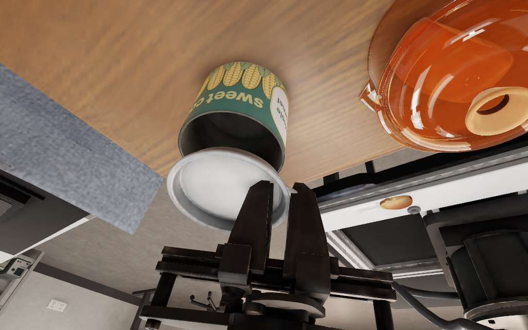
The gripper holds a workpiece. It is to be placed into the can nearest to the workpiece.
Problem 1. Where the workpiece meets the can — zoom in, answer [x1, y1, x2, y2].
[100, 30, 330, 260]
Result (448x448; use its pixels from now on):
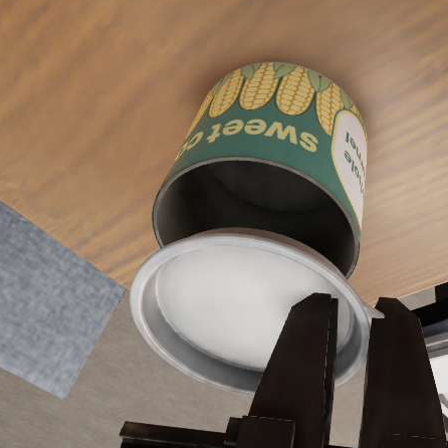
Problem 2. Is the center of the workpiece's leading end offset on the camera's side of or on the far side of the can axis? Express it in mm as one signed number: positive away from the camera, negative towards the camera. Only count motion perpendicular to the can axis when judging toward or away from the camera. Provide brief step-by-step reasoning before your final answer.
Leading end at [256, 307], can at [255, 242]
Gap along the axis ≈ 22.6 mm
Pushed straight in, it lands at [270, 251]
Its miss has a component of 5.2 px away from the camera
Scale that way ≈ 2.14 px/mm
Offset = 5.2 / 2.14 = 2.4 mm
Answer: 2.4
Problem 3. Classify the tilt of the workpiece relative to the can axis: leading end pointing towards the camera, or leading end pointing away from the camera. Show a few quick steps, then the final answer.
Leading end at [256, 307]
10 mm back along its center line: [248, 334]
If it were straight, that would be at [249, 336]
The difference has a component of 1.7 px towards the camera
At about 1.99 px/mm, that's 1.7 / 1.99 = 0.9 mm
Its rear end leans asin(0.9 / 10) = 5° that way, so its leading end points away from the camera
Answer: Away
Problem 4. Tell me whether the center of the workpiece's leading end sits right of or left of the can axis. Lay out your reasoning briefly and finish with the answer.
Leading end at [256, 307], can at [255, 242]
Gap along the axis ≈ 22.6 mm
Pushed straight in, it lands at [270, 251]
Its miss has a component of 16.0 px right
Scale that way ≈ 3.2 px/mm
Offset = 16.0 / 3.2 = 5.0 mm
Answer: Right
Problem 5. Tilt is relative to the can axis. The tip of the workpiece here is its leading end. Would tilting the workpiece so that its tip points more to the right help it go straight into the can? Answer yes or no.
no
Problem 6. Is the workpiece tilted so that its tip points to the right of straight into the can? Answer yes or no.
yes
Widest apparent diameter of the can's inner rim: 201 px
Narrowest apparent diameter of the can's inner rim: 137 px
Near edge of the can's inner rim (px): [274, 165]
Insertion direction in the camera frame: [0.11, -0.74, 0.67]
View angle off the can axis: 47 deg
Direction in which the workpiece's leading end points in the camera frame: [0.12, -0.67, 0.73]
